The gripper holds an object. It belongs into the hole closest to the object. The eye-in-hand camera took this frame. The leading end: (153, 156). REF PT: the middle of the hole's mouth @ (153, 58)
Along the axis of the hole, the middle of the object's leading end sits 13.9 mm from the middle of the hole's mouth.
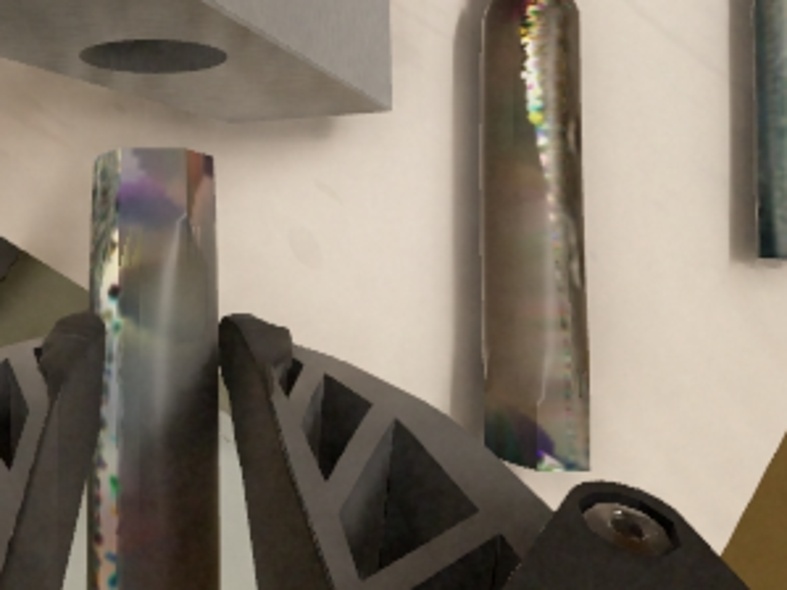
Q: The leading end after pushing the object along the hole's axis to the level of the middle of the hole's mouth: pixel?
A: (154, 66)

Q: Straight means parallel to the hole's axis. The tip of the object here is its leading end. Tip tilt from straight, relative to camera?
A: 3° away from the camera.

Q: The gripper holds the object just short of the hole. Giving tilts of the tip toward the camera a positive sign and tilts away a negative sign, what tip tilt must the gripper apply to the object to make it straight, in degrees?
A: +3°

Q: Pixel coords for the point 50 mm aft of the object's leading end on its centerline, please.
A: (154, 500)

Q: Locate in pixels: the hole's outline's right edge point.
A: (228, 58)

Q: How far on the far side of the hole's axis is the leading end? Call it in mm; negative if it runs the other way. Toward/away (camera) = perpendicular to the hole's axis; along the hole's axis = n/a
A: 5.6

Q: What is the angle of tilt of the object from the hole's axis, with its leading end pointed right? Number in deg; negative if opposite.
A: 0

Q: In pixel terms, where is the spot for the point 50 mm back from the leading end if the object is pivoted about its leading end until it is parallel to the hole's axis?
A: (152, 494)

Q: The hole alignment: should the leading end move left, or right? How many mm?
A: Left, 0.1 mm

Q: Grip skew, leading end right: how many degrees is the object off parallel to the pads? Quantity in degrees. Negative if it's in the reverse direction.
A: -1
